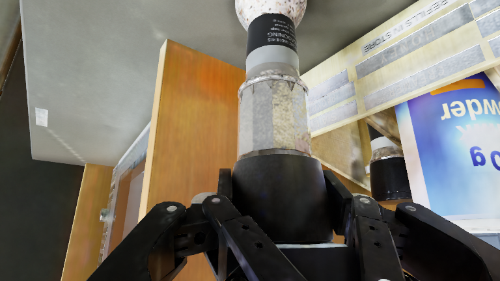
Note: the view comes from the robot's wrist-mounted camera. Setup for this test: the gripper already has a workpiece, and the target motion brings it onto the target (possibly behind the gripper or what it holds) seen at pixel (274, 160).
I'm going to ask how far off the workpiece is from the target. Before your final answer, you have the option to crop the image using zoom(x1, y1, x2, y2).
zoom(200, 60, 380, 240)
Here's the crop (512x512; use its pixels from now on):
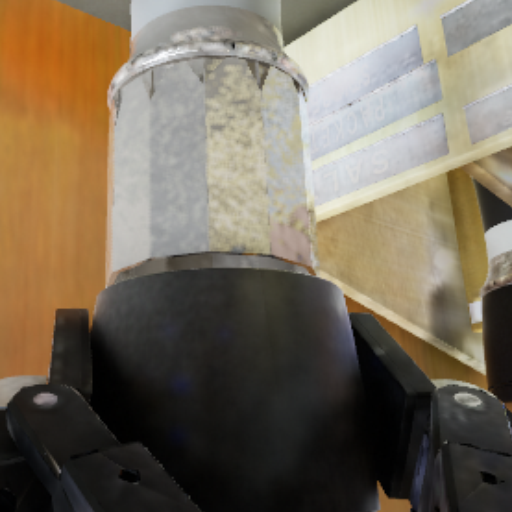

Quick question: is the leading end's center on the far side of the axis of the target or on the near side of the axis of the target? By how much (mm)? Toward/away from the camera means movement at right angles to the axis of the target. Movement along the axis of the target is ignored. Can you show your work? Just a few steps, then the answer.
Leading end at (217, 296), target at (212, 286)
Gap along the axis ≈ 7.6 mm
Pushed straight on, it lands at (216, 262)
Its miss has a component of 23.9 px to the near side
Scale that way ≈ 1.31 px/mm
Offset = 23.9 / 1.31 = 18.2 mm
Final answer: Near side, 18.2 mm

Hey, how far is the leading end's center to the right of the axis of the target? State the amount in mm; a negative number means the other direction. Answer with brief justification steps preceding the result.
Leading end at (217, 296), target at (212, 286)
Gap along the axis ≈ 7.6 mm
Pushed straight on, it lands at (216, 262)
Its miss has a component of 5.1 px right
Scale that way ≈ 4.48 px/mm
Offset = 5.1 / 4.48 = 1.1 mm
Final answer: 1.1

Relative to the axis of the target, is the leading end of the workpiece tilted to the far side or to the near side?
Near side

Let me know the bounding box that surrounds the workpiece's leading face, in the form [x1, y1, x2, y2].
[96, 266, 342, 318]

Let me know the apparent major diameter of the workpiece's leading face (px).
246 px

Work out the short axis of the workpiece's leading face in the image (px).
52 px

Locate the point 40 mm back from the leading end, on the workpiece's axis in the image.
(224, 497)

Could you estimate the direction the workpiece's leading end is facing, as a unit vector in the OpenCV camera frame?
[-0.01, -0.96, 0.29]

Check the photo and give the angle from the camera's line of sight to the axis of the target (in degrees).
74°

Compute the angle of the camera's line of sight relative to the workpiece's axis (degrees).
78°

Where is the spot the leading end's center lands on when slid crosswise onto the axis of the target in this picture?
(213, 317)

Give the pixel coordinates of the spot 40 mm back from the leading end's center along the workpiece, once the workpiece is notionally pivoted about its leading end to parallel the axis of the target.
(226, 497)

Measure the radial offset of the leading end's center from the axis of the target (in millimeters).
18.3 mm
